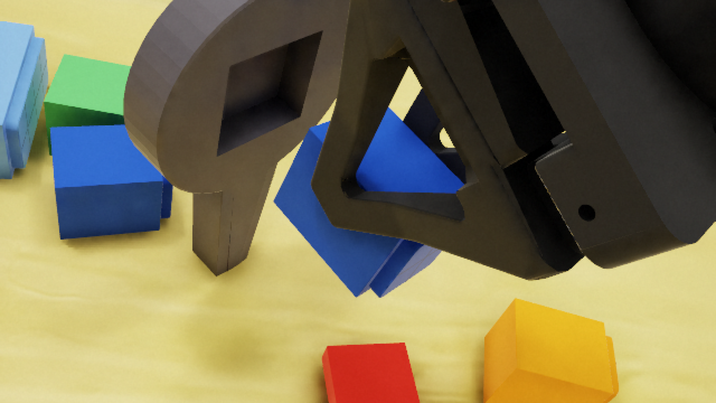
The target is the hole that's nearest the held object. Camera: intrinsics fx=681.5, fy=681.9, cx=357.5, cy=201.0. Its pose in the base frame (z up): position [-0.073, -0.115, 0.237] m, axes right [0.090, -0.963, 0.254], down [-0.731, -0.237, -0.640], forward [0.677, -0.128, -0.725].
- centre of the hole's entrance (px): (269, 94)
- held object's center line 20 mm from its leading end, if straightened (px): (375, 193)
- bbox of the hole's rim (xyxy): [216, 30, 323, 157]

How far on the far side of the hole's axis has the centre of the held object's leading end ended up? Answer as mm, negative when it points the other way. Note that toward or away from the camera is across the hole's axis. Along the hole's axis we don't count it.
-1

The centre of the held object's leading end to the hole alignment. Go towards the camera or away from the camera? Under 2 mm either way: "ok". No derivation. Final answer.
ok

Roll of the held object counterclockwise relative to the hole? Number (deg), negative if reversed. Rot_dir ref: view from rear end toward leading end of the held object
-6.9

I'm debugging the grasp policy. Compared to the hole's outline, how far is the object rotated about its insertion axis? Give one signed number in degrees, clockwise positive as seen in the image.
6.9°
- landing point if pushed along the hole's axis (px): (266, 95)

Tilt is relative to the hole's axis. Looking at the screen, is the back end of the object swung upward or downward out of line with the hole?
downward

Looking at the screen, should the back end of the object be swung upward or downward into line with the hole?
upward
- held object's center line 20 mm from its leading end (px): (371, 198)
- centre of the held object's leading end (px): (327, 151)

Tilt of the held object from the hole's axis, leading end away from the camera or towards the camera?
towards

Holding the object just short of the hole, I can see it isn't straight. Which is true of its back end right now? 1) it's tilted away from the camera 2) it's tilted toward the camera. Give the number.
1

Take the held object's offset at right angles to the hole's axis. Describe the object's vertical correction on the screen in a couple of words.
Move it up

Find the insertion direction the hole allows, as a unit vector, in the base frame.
[0.63, 0.78, 0.00]

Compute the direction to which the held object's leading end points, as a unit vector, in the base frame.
[0.65, 0.76, 0.09]
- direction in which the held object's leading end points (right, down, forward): [-0.65, -0.71, 0.28]
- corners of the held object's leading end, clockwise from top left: (309, 127), (383, 100), (343, 170), (272, 201)
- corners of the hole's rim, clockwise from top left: (229, 65), (323, 30), (300, 116), (216, 157)
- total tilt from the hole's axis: 5.5 degrees
